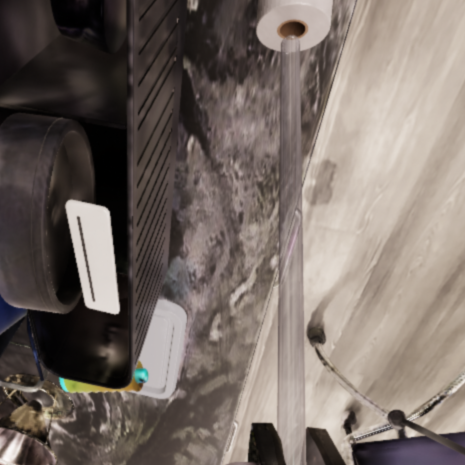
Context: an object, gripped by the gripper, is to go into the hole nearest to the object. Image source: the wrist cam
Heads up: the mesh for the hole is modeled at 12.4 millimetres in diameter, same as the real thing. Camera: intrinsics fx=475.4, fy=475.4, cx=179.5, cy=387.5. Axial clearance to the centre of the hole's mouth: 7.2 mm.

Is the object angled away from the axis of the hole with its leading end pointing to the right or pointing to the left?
left
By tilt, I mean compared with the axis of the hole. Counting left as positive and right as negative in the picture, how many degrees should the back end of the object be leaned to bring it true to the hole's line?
3.2°
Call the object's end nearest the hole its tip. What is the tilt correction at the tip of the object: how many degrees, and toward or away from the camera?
27.4° toward the camera
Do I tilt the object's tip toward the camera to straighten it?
Yes.
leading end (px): (290, 44)
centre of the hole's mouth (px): (292, 30)
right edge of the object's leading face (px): (299, 43)
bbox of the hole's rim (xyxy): [279, 21, 305, 38]
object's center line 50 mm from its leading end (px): (290, 114)
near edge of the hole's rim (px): (293, 21)
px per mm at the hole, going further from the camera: 1.3
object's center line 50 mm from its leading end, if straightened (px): (281, 148)
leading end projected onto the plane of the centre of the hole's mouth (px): (291, 29)
